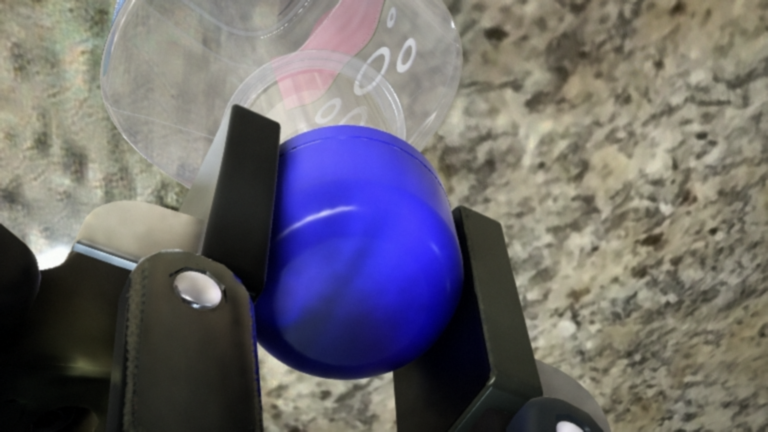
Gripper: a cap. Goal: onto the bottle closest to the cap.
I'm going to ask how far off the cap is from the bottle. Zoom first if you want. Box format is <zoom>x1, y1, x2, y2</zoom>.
<zoom>150, 50, 520, 420</zoom>
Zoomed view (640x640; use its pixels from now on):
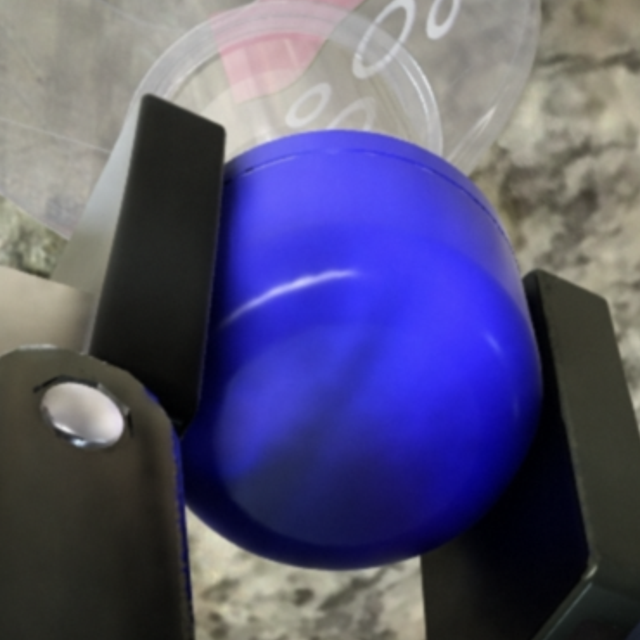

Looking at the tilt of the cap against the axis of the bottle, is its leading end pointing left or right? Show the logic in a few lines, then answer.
Leading end at (335, 297)
20 mm back along its center line: (347, 432)
If it were straight, that would be at (383, 428)
The difference has a component of 34.8 px left
At about 13.88 px/mm, that's 34.8 / 13.88 = 2.5 mm
Its tail end leans asin(2.5 / 20) = 7° that way, so its leading end points right
So: Right

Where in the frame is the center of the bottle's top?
(319, 254)

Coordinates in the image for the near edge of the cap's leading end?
(277, 136)

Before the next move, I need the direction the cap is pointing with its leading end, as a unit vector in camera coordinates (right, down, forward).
[-0.08, -0.48, 0.87]

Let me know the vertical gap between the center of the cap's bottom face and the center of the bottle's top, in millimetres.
7.3

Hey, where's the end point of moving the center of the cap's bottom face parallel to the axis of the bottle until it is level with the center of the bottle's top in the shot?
(320, 258)

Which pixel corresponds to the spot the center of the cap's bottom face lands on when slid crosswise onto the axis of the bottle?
(334, 293)
